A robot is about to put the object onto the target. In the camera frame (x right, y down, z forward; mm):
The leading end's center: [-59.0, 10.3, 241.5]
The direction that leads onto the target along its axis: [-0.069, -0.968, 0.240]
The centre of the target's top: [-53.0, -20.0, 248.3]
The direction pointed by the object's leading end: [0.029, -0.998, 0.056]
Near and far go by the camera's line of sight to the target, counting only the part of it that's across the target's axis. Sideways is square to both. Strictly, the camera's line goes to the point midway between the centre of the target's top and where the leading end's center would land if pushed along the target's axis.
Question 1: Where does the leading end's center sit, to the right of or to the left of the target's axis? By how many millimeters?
Left, 7.8 mm
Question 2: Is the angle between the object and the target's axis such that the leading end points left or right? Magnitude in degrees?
Right, 3.1°
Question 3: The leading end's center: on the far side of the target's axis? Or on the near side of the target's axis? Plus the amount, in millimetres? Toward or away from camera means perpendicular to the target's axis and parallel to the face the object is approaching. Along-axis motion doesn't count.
Far side, 2.4 mm
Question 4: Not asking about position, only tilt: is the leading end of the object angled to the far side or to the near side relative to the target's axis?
Near side
